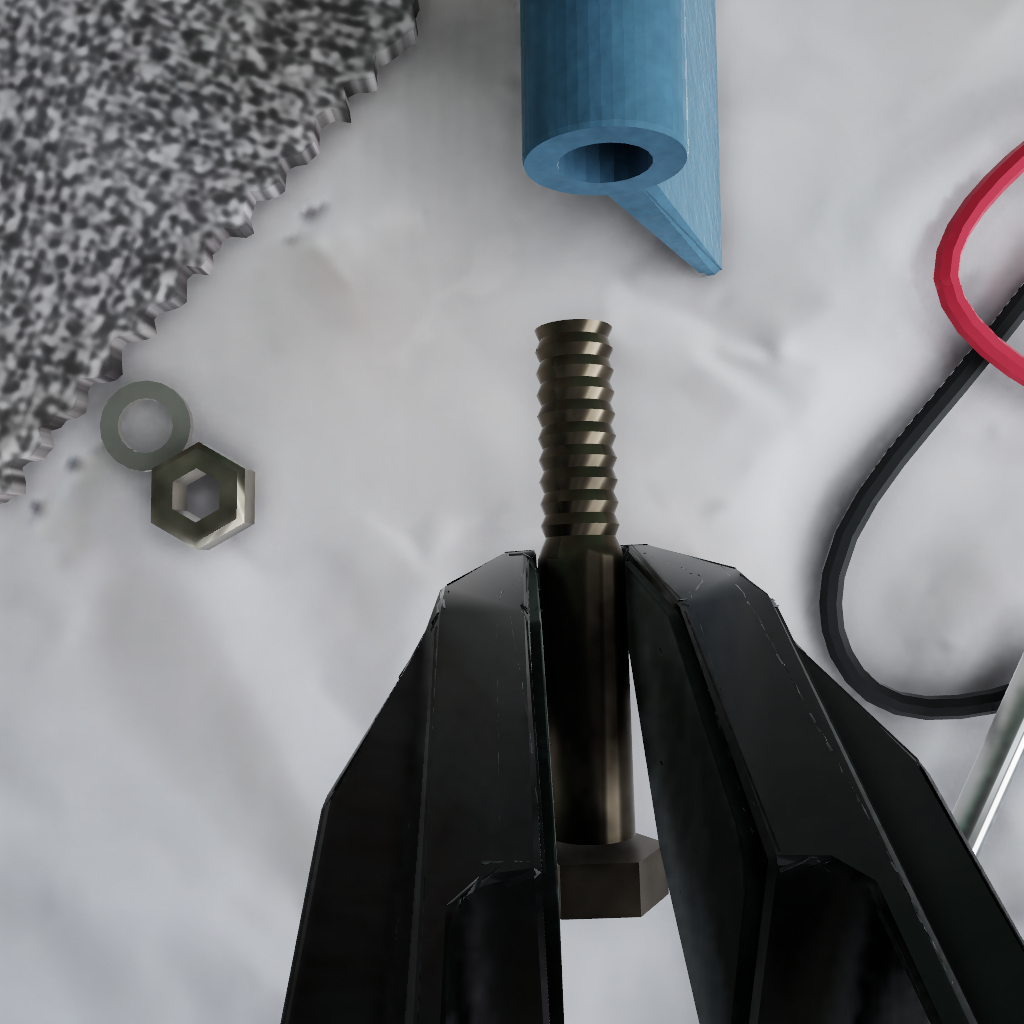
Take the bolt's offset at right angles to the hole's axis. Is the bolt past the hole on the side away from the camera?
Yes

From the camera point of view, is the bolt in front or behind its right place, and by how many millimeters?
Behind, 2.6 mm

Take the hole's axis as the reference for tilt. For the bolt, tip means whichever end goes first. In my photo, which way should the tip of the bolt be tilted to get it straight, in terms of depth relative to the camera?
Toward the camera

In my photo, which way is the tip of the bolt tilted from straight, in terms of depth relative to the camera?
Away from the camera

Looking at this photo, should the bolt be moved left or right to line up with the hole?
It should be moved right.

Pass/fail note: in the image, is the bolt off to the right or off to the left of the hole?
Off to the left

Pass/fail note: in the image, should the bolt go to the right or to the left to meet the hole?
To the right
